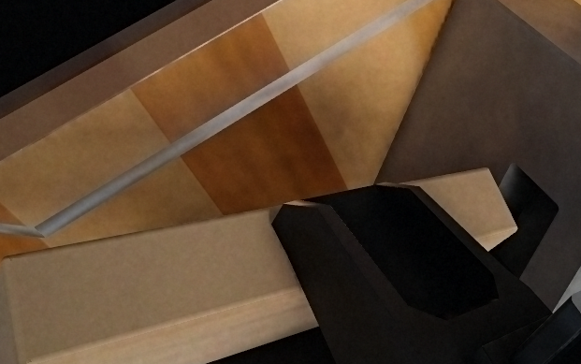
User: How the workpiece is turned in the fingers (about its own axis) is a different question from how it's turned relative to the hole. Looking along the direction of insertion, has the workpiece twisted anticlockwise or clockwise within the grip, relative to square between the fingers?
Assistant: clockwise
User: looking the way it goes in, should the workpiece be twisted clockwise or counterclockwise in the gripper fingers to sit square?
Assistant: counterclockwise
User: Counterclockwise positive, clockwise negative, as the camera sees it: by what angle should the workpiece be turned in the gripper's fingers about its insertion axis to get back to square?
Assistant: 11°
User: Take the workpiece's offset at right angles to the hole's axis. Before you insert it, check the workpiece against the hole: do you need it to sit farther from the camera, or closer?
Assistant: Closer
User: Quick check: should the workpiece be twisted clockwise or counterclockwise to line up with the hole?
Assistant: counterclockwise
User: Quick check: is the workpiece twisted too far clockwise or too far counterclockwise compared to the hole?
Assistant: clockwise
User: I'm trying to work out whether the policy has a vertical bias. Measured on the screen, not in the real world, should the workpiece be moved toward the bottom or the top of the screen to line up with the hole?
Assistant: Bottom
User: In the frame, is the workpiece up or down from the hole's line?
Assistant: It's up from the line in the frame.
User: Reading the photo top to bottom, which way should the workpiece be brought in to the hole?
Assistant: Toward the bottom
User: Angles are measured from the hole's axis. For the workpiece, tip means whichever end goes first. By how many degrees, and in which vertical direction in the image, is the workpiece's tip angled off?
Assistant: 2° up
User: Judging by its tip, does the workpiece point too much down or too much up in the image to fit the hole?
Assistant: up
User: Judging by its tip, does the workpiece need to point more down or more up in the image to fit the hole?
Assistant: down
